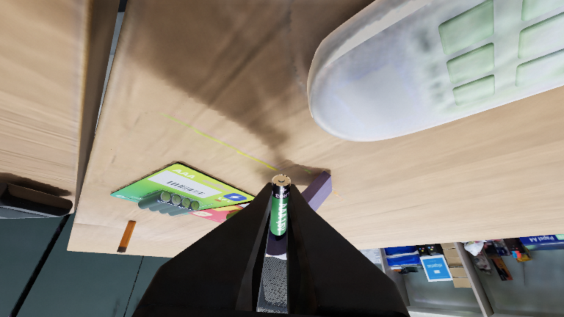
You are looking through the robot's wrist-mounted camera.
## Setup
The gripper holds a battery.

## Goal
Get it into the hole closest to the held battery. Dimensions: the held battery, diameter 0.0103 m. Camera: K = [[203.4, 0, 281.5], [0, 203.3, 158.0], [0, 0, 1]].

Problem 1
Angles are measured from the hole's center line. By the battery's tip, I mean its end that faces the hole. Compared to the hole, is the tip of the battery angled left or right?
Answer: Left.
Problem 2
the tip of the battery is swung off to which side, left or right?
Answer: left
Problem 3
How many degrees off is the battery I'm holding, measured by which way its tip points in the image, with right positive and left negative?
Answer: -15.2°
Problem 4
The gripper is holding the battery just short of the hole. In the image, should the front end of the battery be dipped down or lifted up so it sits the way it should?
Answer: up
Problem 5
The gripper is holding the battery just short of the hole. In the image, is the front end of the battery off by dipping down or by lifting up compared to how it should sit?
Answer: down
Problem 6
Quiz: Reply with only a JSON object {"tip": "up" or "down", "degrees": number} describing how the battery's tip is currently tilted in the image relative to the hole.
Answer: {"tip": "down", "degrees": 23.7}
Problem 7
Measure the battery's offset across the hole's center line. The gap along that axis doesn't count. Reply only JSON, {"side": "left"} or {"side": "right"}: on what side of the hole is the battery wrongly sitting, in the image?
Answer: {"side": "right"}
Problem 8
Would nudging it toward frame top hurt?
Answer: No
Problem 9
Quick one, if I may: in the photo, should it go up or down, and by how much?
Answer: Up, 1.4 mm
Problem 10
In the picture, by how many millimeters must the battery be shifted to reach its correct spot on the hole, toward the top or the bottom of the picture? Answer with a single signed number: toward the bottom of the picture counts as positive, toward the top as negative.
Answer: -1.4 mm
